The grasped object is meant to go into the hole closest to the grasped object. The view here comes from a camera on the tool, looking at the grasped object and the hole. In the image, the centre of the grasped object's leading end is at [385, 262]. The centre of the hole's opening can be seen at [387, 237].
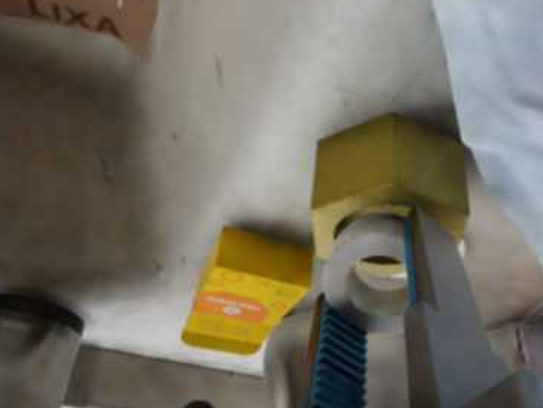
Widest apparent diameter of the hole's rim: 109 px
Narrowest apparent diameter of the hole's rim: 59 px
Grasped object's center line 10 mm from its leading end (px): [382, 277]
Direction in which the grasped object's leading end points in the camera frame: [0.13, -0.45, 0.88]
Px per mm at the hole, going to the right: 2.9
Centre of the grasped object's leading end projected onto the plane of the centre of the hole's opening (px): [385, 238]
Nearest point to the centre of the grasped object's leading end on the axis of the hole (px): [387, 262]

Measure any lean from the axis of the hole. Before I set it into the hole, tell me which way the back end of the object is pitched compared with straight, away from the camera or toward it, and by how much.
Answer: Toward the camera by 31°

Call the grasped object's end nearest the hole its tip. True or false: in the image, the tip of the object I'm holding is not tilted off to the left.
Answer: True

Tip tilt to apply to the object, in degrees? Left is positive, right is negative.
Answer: +5°
